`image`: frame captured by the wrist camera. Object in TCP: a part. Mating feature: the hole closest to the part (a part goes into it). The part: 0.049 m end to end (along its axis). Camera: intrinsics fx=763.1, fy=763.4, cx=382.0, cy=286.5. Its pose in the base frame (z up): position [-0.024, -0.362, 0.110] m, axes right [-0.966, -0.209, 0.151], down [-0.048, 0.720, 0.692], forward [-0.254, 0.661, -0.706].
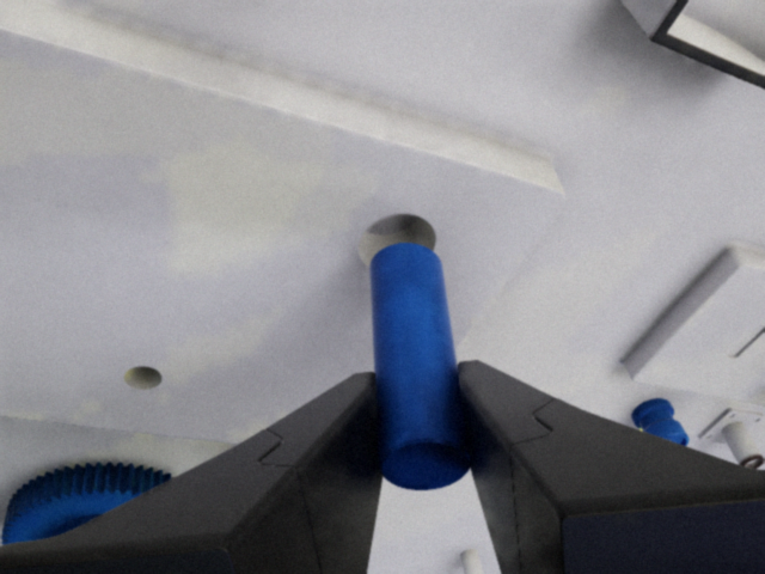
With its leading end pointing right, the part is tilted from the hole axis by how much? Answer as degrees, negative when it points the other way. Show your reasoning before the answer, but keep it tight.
Leading end at [406, 267]
30 mm back along its center line: [416, 378]
If it were straight, that would be at [433, 376]
The difference has a component of 17.6 px left
At about 5.37 px/mm, that's 17.6 / 5.37 = 3.3 mm
Its rear end leans asin(3.3 / 30) = 6° that way, so its leading end points right
Answer: 6
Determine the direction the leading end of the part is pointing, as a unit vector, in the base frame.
[-0.11, -0.03, -0.99]
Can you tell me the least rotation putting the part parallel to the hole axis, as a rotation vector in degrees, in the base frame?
[2, -6, 0]
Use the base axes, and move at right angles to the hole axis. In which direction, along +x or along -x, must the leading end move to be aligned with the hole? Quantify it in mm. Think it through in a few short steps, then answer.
Move right ≈ -0.6 mm, along [-0.92, -0.40, 0.00]
Move farther from the camera ≈ 1.8 mm, along [-0.40, 0.92, 0.00]
x: -0.6 × -0.92 + 1.8 × -0.4 = -0.2 mm
Answer: 0.2 mm -x
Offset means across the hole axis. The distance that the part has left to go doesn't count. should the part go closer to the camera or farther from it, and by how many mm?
farther from the camera, 1.8 mm
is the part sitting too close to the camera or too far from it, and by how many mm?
too close to the camera, 1.8 mm
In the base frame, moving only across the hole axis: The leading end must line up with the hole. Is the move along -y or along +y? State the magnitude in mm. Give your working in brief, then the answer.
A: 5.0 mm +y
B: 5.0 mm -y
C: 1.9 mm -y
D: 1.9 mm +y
Move right ≈ -0.6 mm, along [-0.92, -0.40, 0.00]
Move farther from the camera ≈ 1.8 mm, along [-0.40, 0.92, 0.00]
y: -0.6 × -0.4 + 1.8 × 0.92 = 1.9 mm
Answer: D
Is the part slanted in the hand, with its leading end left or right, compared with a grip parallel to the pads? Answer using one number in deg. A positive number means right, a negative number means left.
-1
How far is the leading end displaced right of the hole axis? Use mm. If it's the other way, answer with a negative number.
0.6
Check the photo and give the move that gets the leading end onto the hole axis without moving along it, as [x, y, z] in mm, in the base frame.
[-0.2, 1.9, 0.0]
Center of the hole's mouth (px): [397, 244]
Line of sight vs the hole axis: 42 degrees
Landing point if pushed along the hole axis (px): [398, 238]
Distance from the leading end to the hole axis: 1.9 mm
